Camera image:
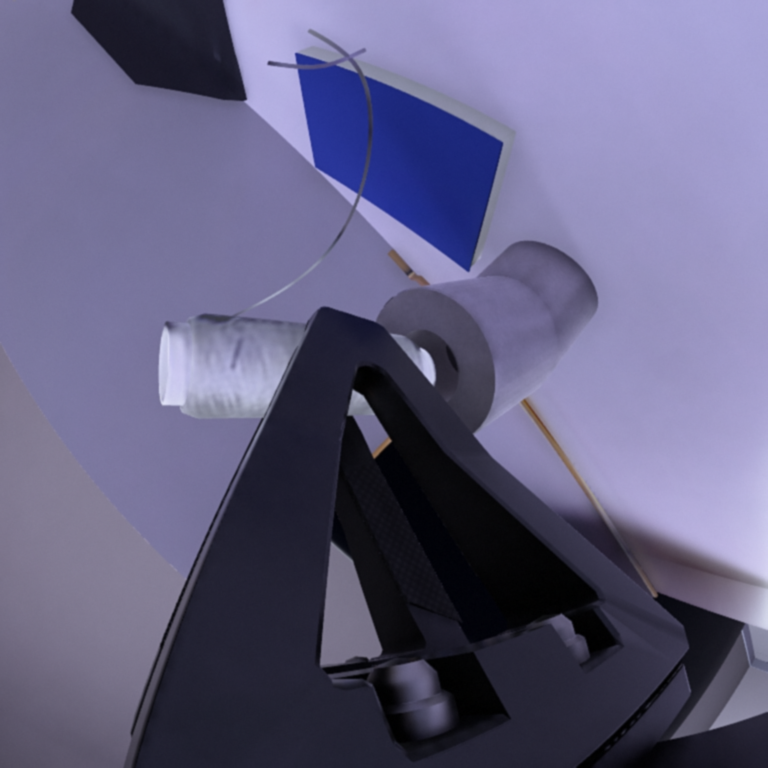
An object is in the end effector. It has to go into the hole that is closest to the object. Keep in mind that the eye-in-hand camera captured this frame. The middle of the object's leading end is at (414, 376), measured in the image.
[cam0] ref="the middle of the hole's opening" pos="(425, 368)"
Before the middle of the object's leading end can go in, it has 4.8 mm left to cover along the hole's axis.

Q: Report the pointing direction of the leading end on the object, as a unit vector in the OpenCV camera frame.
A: [0.78, 0.03, 0.62]

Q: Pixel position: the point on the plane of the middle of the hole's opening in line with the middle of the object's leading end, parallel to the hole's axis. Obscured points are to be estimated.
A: (427, 371)

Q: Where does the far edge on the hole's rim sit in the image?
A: (400, 378)

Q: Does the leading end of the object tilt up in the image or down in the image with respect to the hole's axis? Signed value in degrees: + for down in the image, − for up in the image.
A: 18

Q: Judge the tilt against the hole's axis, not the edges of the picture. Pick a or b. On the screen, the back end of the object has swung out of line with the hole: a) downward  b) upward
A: b

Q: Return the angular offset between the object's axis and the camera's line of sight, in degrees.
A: 47
